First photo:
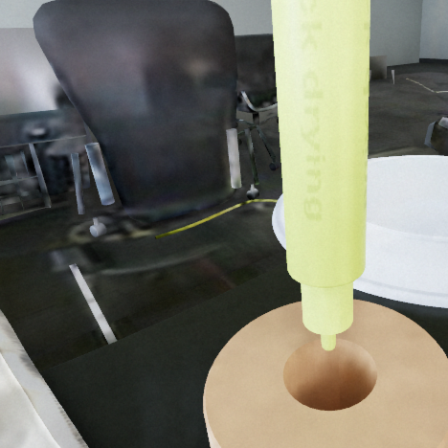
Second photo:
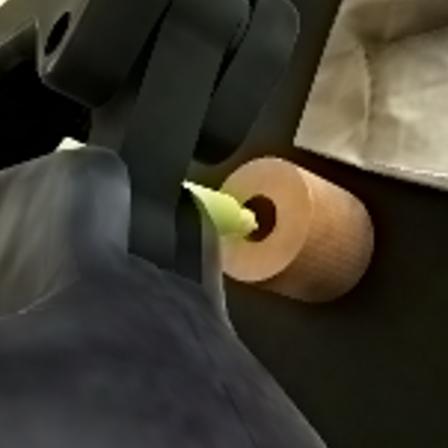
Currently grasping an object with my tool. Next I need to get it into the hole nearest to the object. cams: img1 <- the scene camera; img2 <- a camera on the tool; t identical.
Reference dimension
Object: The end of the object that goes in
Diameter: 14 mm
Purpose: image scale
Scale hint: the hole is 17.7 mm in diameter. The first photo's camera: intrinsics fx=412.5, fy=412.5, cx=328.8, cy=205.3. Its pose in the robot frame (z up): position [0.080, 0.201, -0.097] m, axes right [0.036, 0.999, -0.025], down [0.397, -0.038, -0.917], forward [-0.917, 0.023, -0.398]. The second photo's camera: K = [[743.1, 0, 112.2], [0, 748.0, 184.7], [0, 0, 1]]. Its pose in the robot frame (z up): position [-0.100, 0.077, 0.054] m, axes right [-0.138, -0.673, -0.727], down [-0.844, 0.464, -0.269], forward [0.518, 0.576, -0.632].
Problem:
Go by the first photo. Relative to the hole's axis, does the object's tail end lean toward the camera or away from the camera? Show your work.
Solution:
Leading end at (328, 349)
50 mm back along its center line: (321, 82)
If it were straight, that would be at (320, 83)
The difference has a component of 1.5 px away from the camera
At about 0.84 px/mm, that's 1.5 / 0.84 = 1.8 mm
Its tail end leans asin(1.8 / 50) = 2° that way, so its leading end points toward the camera
So: Away
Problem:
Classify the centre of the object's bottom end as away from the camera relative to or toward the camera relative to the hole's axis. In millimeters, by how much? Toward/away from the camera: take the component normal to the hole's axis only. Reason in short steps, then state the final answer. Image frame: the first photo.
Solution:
The first photo: leading end at (328, 349), hole at (330, 370)
The second photo: leading end at (256, 227), hole at (256, 218)
Let g be the gap along the axis, d the offset away from the first photo's camera, and s the offset to the right in the first photo
s ≈ -0.1 mm
In the first photo it looks 3.9 mm out along the axis: 0.7 g + 0.71 d = 3.9
In the second photo it looks -1.1 mm out along the axis: 0.64 g - 0.53 d + 0.56 s = -1.1
Solving: g = 1.6 mm, d = 3.9 mm
So: 3.9 mm away
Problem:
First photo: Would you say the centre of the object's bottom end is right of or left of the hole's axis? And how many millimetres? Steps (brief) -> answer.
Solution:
Leading end at (328, 349), hole at (330, 370)
Gap along the axis ≈ 1.6 mm
Pushed straight in, it lands at (329, 355)
Its miss has a component of 0.6 px left
Scale that way ≈ 5.2 px/mm
Offset = 0.6 / 5.2 = 0.1 mm
So: 0.1 mm left
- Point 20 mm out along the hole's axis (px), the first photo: (327, 280)
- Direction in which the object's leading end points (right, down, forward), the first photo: [0.02, 0.93, 0.37]
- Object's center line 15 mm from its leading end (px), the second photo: (230, 218)
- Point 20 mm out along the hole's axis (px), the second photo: (221, 204)
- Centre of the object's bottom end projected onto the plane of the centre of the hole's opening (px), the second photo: (259, 228)
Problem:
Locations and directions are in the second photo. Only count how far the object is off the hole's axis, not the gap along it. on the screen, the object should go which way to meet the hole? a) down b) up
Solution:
b
